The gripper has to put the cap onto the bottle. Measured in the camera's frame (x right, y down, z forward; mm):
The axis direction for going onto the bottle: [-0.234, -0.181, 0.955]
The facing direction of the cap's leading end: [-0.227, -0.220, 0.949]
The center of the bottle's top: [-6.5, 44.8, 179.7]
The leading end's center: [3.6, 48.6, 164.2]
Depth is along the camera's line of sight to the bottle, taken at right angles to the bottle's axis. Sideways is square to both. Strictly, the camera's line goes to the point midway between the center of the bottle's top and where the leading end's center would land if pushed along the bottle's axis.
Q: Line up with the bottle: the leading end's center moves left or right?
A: Left
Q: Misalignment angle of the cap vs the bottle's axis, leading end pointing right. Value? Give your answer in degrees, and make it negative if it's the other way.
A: +1
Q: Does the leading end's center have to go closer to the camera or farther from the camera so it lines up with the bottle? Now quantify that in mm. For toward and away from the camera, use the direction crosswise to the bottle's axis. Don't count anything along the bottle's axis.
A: 3.4 mm closer
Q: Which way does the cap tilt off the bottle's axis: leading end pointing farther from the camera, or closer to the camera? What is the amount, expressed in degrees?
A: 2° closer
